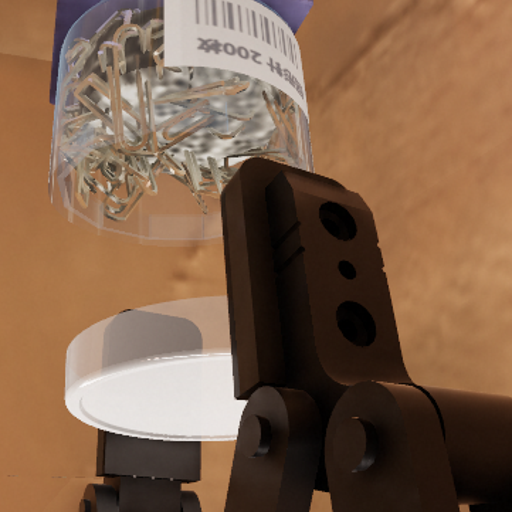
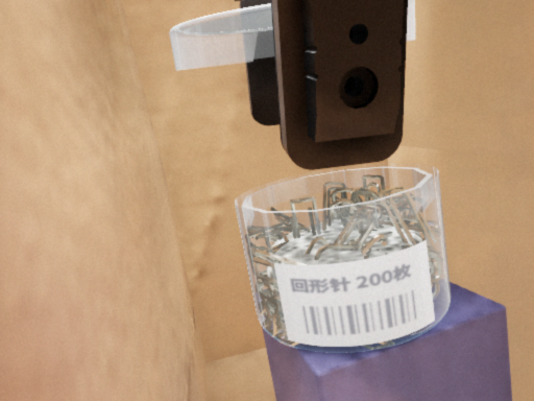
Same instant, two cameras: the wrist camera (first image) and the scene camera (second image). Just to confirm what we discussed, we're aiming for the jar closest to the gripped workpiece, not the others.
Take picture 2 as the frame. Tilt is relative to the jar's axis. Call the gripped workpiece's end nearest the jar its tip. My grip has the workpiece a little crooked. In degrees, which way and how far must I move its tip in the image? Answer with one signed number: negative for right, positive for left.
-4°
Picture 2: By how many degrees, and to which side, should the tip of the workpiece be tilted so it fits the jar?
4° to the right
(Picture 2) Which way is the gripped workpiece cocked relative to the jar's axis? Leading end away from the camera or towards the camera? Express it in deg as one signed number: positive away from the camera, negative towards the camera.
6
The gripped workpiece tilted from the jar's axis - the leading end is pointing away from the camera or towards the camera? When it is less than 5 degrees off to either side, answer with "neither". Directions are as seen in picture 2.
away
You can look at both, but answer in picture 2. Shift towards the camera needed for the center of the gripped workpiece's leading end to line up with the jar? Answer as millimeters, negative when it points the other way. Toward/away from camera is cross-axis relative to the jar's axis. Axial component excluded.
-4.6
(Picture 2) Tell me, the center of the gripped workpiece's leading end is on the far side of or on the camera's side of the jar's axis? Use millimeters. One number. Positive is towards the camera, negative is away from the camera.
4.6
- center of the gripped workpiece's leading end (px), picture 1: (222, 360)
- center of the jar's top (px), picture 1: (182, 193)
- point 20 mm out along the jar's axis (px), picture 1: (183, 286)
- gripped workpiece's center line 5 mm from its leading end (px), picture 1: (223, 386)
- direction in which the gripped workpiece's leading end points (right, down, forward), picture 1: [-0.04, -0.90, 0.43]
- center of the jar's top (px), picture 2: (332, 186)
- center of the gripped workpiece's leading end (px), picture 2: (292, 55)
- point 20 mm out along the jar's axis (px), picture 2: (321, 112)
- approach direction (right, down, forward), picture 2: [0.17, 0.96, 0.20]
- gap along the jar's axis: 34.8 mm
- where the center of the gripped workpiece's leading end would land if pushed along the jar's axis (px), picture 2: (313, 192)
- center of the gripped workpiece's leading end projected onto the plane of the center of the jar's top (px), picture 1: (216, 191)
